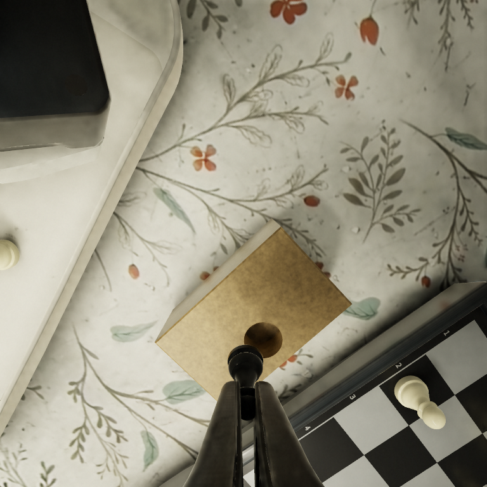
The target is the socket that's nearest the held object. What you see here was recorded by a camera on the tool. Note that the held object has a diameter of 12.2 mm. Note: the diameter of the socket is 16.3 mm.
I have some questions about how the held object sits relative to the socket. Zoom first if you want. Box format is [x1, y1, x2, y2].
[150, 270, 320, 440]
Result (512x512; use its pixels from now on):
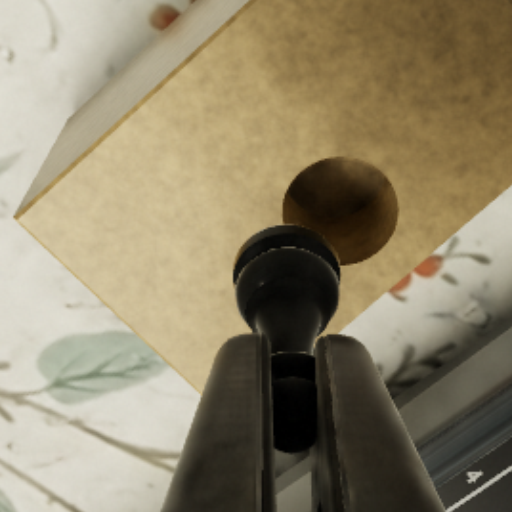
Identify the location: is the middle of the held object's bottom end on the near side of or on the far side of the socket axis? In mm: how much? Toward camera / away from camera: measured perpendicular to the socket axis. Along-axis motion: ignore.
Near side, 5.3 mm
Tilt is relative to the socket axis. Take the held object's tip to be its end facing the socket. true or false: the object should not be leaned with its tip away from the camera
false
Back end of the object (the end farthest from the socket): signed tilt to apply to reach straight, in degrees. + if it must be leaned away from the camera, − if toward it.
-10°
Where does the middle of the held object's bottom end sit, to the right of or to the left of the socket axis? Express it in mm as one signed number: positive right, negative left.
-7.4
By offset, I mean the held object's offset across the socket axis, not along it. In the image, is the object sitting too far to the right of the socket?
No
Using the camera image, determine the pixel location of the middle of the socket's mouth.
(340,211)
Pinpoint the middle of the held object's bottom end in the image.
(286,266)
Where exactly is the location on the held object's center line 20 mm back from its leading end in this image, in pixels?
(291,408)
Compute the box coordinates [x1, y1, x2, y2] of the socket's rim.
[281, 156, 398, 265]
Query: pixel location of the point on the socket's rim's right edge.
(398,206)
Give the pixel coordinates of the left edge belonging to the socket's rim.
(282,217)
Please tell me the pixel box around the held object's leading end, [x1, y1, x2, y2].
[233, 222, 339, 308]
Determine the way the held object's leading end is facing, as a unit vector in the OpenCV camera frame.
[-0.02, -0.33, 0.94]
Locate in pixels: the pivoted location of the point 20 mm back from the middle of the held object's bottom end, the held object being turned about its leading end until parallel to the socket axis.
(290,378)
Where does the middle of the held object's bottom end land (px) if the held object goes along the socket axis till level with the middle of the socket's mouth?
(283,181)
